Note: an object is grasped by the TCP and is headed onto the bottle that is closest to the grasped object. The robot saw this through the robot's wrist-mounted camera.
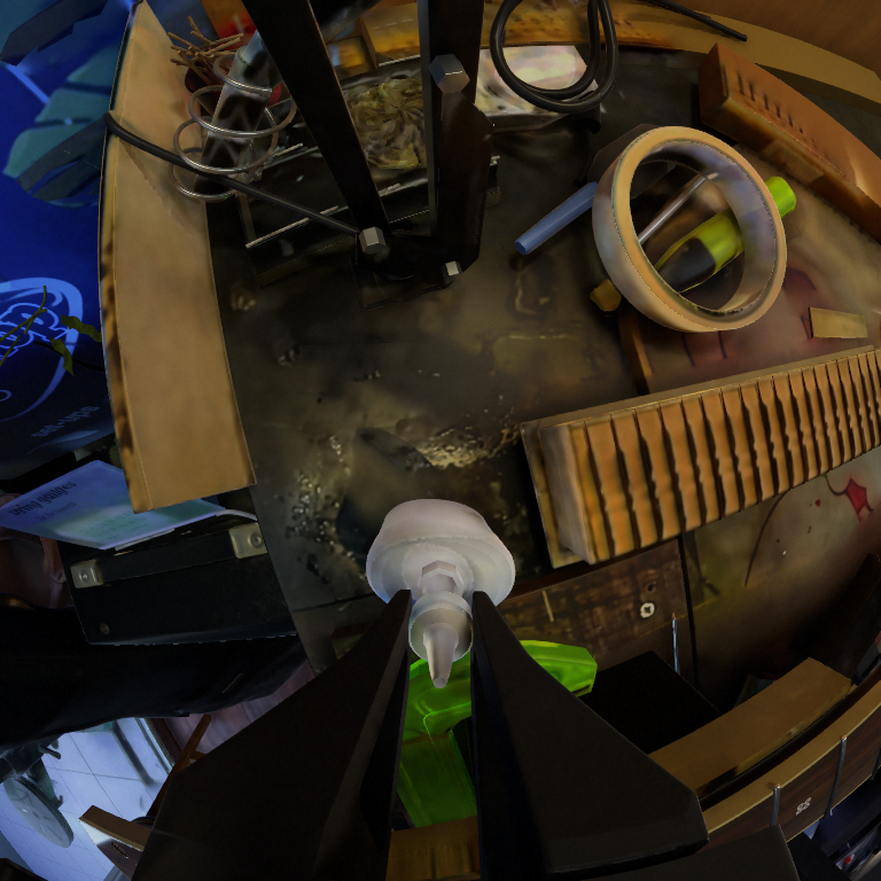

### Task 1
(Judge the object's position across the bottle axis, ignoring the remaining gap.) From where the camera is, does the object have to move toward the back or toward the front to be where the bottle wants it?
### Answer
front

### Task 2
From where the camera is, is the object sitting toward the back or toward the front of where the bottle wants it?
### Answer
back

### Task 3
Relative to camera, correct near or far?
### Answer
Near

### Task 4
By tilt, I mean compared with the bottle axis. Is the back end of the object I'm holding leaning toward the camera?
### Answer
Yes.

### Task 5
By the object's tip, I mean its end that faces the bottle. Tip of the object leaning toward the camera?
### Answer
No

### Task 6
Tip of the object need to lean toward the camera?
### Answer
Yes

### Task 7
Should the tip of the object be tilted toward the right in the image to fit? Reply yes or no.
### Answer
no

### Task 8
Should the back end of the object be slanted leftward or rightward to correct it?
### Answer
It should be slanted rightward.

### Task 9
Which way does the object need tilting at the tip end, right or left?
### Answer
Left
